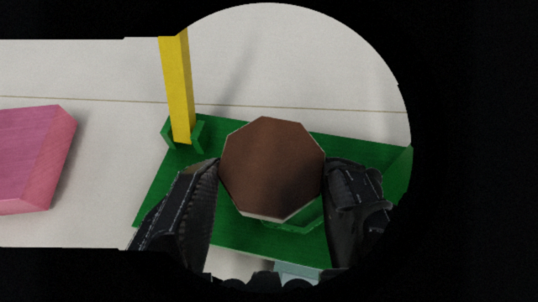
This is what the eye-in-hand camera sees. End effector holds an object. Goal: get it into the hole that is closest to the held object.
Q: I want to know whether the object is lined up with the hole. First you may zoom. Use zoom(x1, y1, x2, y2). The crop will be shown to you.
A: zoom(160, 70, 380, 290)
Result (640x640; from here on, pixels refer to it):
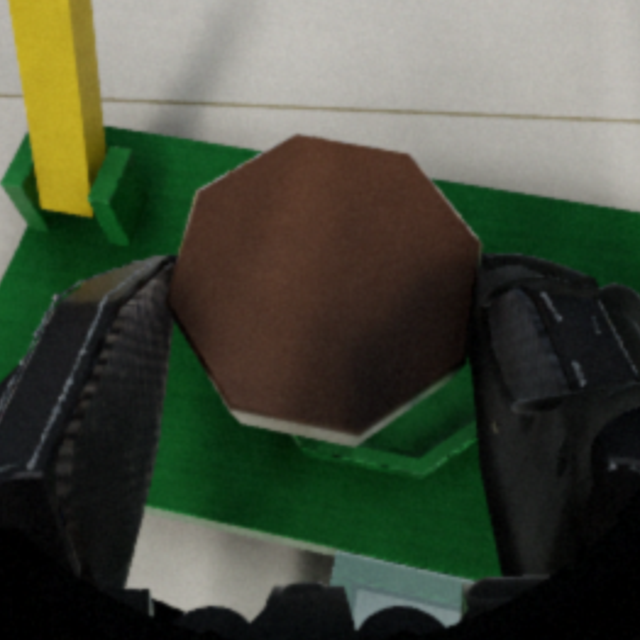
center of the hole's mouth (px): [386, 329]
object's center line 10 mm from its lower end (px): [325, 287]
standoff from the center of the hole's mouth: 25.4 mm
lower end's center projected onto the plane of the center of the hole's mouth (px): [325, 358]
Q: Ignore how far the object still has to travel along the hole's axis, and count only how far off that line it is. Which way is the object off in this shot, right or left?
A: It's off to the left.
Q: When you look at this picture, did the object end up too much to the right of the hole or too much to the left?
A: left
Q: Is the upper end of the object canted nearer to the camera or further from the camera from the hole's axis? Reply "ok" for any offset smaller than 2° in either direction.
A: nearer
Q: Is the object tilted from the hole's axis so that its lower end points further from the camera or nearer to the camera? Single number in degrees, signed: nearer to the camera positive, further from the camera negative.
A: -10
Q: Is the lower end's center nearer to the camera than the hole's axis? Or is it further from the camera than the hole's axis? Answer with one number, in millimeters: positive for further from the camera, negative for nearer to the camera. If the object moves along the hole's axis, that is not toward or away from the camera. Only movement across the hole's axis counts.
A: -7.4
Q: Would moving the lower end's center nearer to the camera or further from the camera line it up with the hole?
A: further
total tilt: 10°
